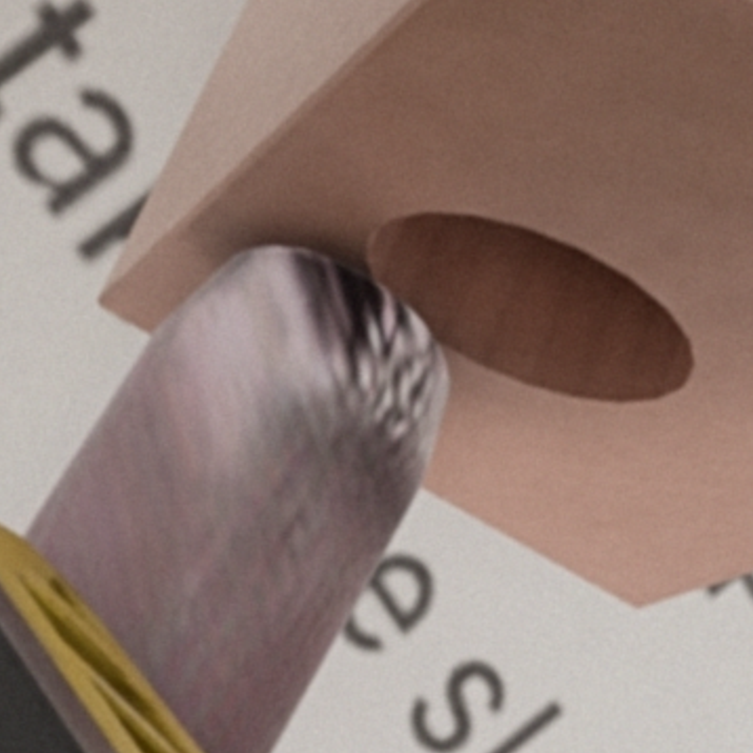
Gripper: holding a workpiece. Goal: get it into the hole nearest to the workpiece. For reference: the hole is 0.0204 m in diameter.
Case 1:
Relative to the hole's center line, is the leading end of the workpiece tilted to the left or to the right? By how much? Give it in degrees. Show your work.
Leading end at (346, 310)
20 mm back along its center line: (194, 563)
If it were straight, that would be at (221, 587)
The difference has a component of 33.6 px to the left
At about 16.64 px/mm, that's 33.6 / 16.64 = 2.0 mm
Its tail end leans asin(2.0 / 20) = 6° that way, so its leading end points to the right
Answer: 6° right
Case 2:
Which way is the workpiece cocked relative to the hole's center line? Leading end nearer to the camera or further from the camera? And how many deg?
5° further
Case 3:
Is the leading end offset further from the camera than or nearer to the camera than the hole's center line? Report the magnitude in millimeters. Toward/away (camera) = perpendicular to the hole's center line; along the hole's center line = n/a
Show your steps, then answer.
Leading end at (346, 310), hole at (526, 310)
Gap along the axis ≈ 0.1 mm
Pushed straight in, it lands at (347, 309)
Its miss has a component of 70.4 px further from the camera
Scale that way ≈ 6.66 px/mm
Offset = 70.4 / 6.66 = 10.6 mm
Answer: 10.6 mm further
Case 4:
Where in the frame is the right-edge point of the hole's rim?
(689, 381)
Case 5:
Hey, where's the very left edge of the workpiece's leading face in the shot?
(240, 252)
